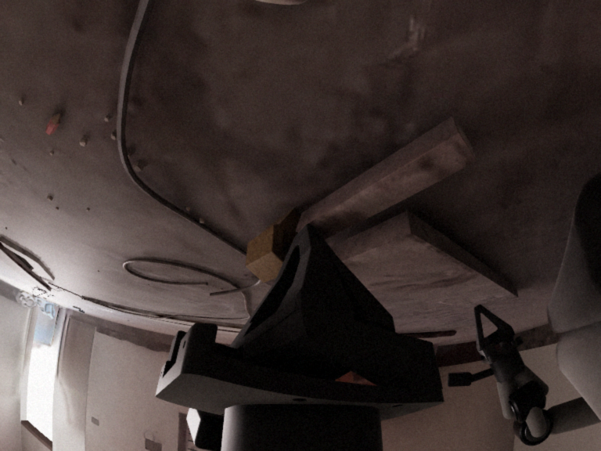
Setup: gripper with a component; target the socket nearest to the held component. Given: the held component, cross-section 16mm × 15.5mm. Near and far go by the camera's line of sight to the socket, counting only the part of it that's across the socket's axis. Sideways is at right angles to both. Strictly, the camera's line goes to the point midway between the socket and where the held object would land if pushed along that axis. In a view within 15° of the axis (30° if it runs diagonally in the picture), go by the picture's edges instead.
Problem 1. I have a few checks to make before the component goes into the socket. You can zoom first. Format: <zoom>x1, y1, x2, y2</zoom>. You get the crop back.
<zoom>260, 180, 370, 290</zoom>
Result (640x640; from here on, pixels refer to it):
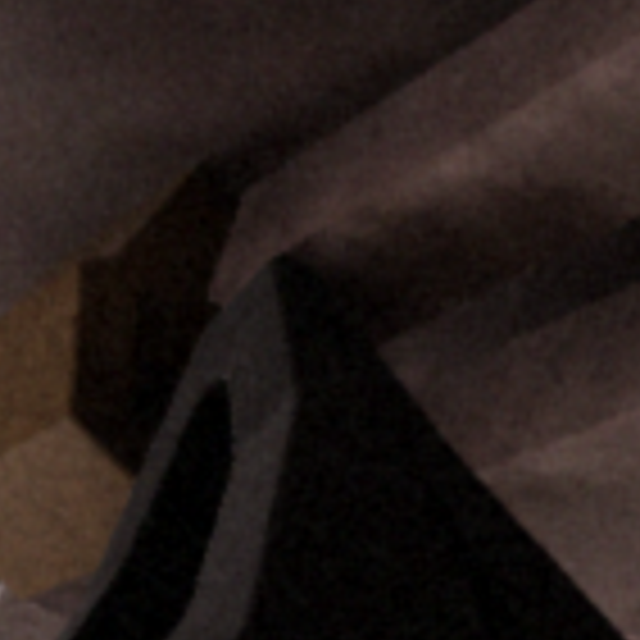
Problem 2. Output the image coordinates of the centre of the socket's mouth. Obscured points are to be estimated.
[196, 375]
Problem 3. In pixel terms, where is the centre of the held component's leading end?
[280, 283]
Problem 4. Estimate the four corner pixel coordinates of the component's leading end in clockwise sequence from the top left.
[244, 189], [350, 271], [317, 379], [204, 297]
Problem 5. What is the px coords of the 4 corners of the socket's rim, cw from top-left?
[138, 289], [257, 330], [254, 461], [129, 425]
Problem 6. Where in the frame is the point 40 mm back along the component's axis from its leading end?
[550, 128]
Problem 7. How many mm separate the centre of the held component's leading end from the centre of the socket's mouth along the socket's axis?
13.0 mm
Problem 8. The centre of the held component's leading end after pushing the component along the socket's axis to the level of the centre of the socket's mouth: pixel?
[210, 323]
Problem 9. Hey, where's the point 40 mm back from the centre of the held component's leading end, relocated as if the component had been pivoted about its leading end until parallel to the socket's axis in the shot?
[549, 128]
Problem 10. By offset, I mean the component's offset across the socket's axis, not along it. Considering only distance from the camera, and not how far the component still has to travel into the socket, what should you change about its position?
Move it closer to the camera
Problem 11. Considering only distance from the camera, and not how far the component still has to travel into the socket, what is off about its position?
It is too far from the camera
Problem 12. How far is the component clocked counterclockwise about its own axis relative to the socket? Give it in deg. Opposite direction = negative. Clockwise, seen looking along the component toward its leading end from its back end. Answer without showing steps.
-18
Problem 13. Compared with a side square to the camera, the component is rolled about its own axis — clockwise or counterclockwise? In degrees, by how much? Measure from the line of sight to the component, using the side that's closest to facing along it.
counterclockwise, 32°
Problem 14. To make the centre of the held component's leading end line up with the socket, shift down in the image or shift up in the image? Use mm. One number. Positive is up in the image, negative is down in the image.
-4.3
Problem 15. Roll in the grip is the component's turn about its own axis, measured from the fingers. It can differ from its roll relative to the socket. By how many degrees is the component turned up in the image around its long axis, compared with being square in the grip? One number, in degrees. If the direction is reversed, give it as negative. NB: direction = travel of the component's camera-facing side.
8
